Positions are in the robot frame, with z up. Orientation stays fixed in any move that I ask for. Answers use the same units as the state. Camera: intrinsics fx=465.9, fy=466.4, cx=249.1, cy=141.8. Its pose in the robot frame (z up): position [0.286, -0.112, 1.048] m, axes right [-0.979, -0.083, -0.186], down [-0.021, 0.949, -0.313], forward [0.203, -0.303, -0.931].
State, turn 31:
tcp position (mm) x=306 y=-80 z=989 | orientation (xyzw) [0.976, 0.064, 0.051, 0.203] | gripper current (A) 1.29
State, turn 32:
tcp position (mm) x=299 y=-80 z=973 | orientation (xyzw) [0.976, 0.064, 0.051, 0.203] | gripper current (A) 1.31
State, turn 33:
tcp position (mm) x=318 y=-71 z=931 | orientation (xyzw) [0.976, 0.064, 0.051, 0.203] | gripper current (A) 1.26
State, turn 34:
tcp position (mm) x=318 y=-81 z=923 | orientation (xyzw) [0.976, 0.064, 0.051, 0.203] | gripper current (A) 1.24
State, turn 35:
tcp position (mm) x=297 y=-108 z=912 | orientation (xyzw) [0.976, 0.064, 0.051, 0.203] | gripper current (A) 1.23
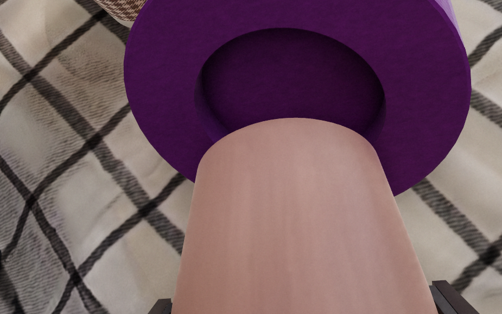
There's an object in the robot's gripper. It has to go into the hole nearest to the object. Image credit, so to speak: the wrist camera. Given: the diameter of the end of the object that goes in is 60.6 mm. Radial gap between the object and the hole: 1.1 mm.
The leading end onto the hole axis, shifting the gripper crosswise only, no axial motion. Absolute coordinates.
x=297 y=-115 z=924

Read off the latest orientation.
[0.976, 0.064, 0.051, 0.203]

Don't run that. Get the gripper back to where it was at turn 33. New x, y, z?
x=318 y=-71 z=931
